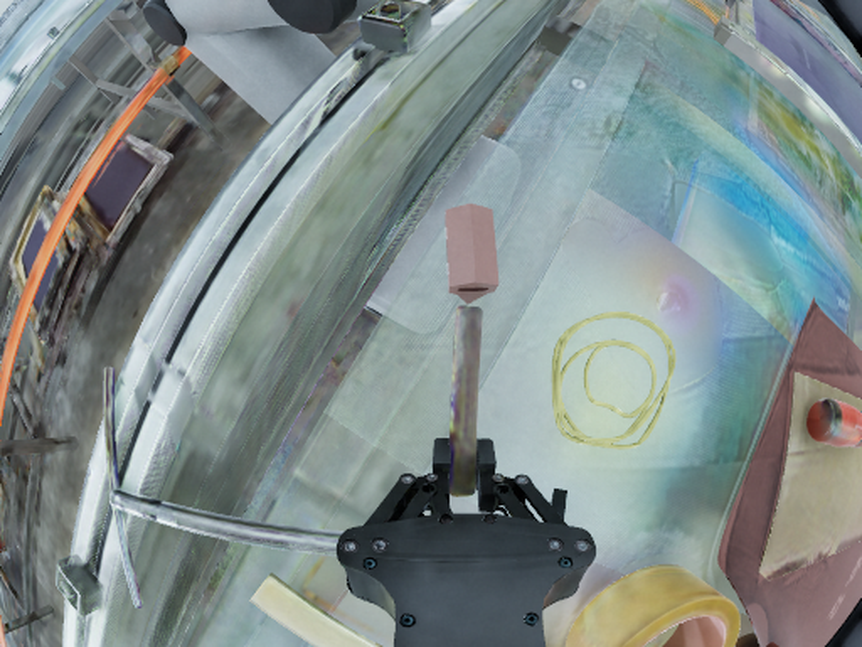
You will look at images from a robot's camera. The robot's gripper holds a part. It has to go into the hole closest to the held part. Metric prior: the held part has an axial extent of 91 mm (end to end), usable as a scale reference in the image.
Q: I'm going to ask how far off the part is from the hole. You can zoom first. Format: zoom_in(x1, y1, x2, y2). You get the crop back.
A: zoom_in(380, 250, 550, 420)
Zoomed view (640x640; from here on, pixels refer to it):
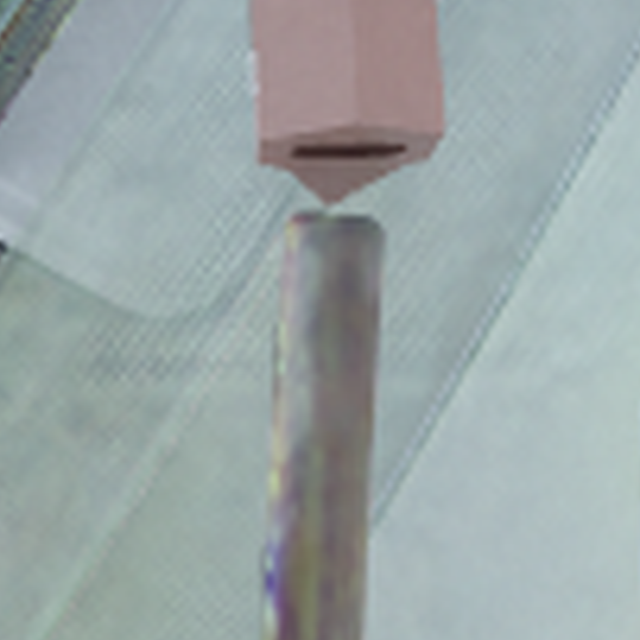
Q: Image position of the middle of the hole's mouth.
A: (348, 151)
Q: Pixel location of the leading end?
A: (333, 215)
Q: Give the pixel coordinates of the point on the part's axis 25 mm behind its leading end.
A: (327, 414)
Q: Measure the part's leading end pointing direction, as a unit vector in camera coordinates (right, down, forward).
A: [0.04, -0.99, 0.13]
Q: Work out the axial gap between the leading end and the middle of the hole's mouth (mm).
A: 8 mm
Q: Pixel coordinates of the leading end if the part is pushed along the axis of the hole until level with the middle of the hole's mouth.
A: (330, 156)
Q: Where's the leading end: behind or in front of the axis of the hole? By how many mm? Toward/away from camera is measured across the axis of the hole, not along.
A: Hard to tell from this view: somewhere between 9 mm in front and 5 mm behind. A closer look or another angle would help.
